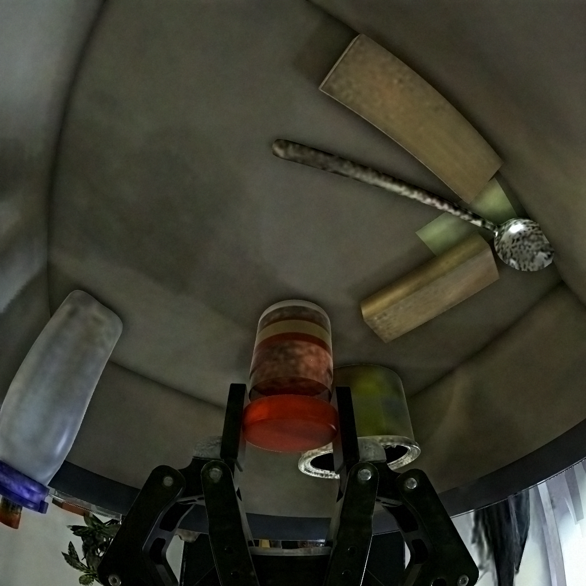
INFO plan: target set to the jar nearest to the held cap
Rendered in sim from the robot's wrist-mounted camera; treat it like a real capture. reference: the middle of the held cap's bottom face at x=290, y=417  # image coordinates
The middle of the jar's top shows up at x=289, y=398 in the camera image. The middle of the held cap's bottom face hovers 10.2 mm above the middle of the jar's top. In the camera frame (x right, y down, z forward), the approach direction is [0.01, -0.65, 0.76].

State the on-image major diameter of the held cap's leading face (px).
94
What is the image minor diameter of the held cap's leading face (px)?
41
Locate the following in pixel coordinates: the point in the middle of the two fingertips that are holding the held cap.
x=290, y=392
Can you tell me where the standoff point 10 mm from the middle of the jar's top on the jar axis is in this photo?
x=289, y=417
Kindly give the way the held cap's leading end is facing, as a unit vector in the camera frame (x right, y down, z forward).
[0.01, -0.63, 0.77]
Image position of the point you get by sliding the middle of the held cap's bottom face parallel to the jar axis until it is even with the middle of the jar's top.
x=290, y=398
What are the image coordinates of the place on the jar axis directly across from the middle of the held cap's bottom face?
x=289, y=417
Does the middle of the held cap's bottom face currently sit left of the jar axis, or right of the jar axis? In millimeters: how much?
0.2 mm right
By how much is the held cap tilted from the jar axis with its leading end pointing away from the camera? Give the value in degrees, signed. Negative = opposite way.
1
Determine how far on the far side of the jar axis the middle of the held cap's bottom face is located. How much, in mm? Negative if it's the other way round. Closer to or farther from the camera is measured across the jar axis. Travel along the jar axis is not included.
-0.5
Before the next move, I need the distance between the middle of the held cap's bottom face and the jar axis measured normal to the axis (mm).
0.6
